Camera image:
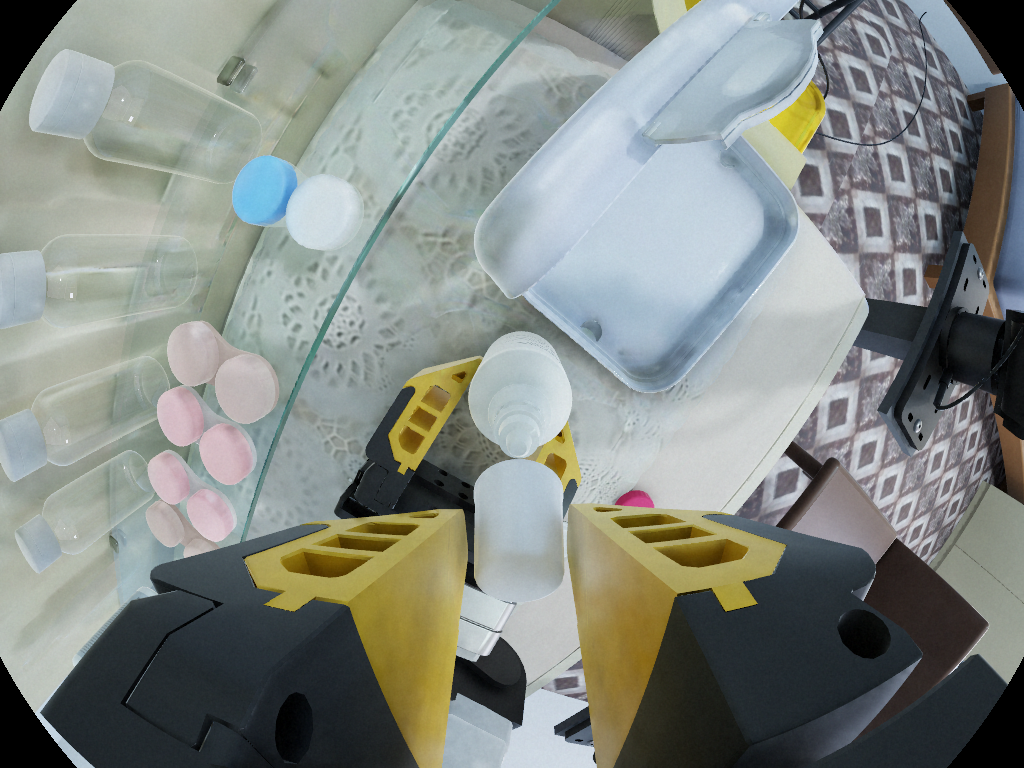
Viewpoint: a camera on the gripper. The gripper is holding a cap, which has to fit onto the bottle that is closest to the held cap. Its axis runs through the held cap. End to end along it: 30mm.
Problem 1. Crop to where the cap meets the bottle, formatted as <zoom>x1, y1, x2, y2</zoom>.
<zoom>430, 390, 630, 590</zoom>
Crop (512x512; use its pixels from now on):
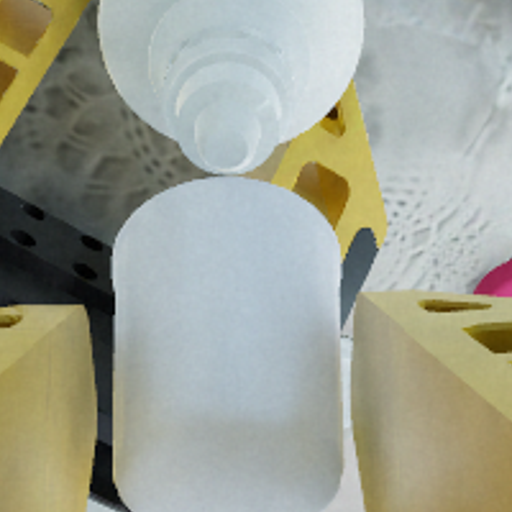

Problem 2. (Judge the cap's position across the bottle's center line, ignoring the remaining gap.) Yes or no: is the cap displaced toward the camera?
No

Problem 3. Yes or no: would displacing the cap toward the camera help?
Yes

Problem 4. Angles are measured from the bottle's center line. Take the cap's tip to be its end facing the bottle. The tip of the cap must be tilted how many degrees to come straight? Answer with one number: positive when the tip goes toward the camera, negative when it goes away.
-11°

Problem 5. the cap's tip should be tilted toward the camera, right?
no
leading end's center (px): (226, 265)
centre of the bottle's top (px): (226, 149)
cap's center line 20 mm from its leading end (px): (227, 402)
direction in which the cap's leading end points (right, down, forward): [0.01, -0.43, 0.90]
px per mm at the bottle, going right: 8.5
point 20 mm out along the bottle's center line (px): (226, 230)
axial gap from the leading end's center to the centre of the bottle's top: 14 mm
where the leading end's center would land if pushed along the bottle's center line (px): (226, 206)
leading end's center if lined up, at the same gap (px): (226, 204)
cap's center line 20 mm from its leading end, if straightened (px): (225, 374)
